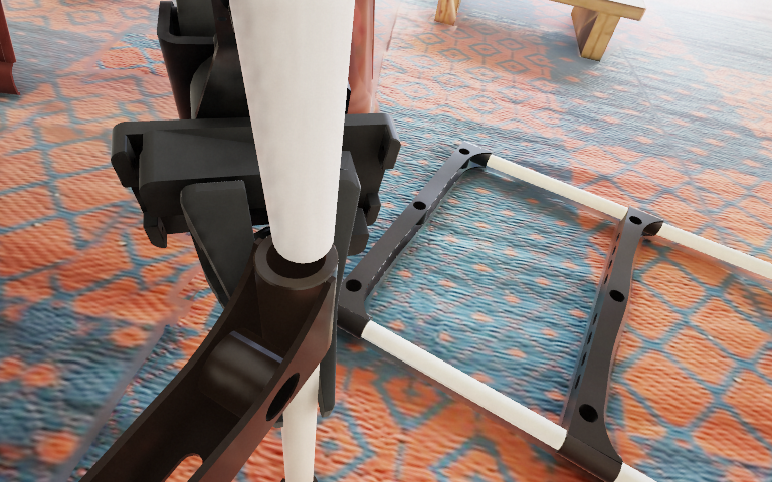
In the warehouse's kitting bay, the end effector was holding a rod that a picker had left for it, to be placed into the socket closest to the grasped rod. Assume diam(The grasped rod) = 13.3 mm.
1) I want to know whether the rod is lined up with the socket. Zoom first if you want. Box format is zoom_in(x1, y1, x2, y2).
zoom_in(190, 0, 500, 310)
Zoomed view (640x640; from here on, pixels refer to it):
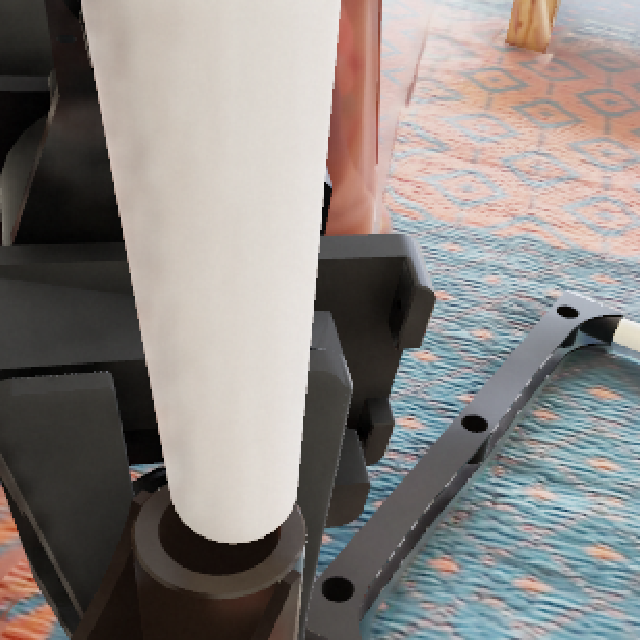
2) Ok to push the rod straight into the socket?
Not yet. Tilt the rod's top 17 deg to the far side, pivoting on its lower end. Move the rod 2 mm left. Then guide it straight in.
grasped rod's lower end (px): (234, 486)
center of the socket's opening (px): (220, 528)
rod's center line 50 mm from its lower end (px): (217, 107)
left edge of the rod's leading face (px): (170, 486)
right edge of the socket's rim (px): (281, 528)
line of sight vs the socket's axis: 42 deg
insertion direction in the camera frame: [-0.14, 0.69, 0.71]
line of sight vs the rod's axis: 27 deg
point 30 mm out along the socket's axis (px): (218, 307)
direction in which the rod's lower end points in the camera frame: [-0.14, 0.44, 0.89]
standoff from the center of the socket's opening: 7 mm
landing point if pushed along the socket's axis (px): (234, 531)
